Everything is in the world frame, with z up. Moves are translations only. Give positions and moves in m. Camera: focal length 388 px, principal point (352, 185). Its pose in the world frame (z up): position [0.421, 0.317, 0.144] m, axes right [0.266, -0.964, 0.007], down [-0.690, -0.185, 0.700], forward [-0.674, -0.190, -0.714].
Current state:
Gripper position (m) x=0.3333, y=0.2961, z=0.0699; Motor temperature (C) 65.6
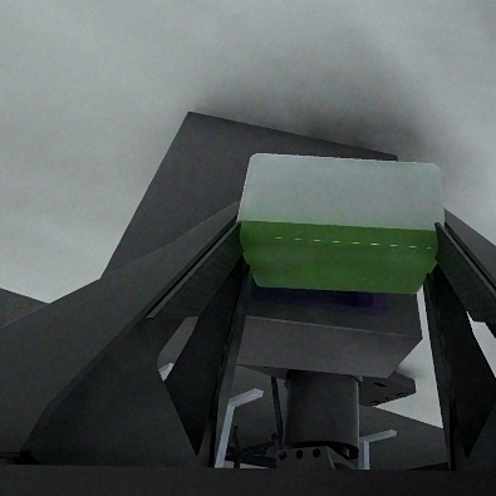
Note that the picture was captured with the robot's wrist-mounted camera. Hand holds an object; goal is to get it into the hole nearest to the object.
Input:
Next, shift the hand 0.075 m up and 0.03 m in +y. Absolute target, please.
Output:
x=0.3333, y=0.3261, z=0.1449

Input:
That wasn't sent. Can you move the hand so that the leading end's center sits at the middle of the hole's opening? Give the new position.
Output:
x=0.3245, y=0.3086, z=0.0697

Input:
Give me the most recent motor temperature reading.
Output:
65.6 C
